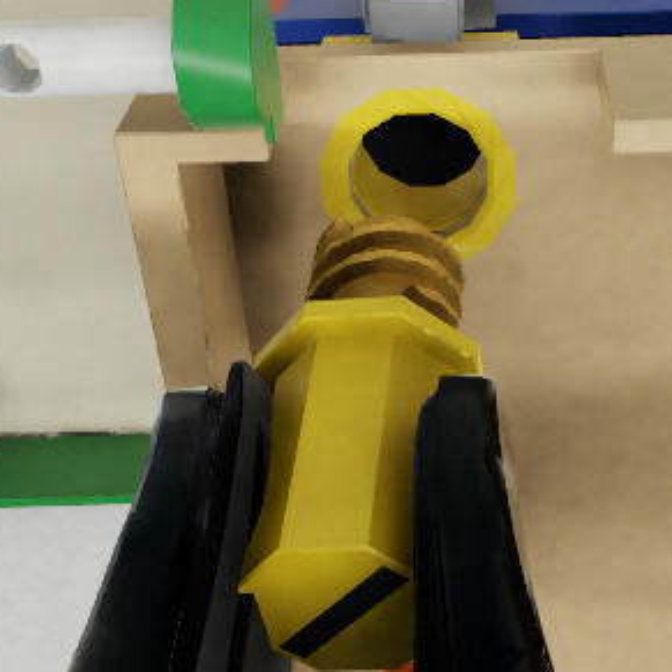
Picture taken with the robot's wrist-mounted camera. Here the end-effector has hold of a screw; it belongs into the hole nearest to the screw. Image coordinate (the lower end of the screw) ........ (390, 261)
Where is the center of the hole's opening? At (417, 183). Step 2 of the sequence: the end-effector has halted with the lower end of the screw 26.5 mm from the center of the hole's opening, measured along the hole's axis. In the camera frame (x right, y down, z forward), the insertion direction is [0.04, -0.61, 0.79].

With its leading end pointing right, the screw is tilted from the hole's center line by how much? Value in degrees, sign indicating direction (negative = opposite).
1
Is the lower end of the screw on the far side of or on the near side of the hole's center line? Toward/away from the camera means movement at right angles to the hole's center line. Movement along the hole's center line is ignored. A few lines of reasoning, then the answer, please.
Leading end at (390, 261), hole at (417, 183)
Gap along the axis ≈ 26.5 mm
Pushed straight in, it lands at (401, 166)
Its miss has a component of 14.7 px to the near side
Scale that way ≈ 6.71 px/mm
Offset = 14.7 / 6.71 = 2.2 mm
Answer: near side
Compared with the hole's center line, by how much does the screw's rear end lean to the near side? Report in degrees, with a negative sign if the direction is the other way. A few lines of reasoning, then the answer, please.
If it were straight, the screw would be seen about 29° from end-on
It's seen about 38° from end-on
Its rear end leans 38 - 29 = 9° to the far side, so its leading end points to the near side
Answer: -9
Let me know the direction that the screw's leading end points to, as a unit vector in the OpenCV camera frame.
[0.06, -0.73, 0.68]
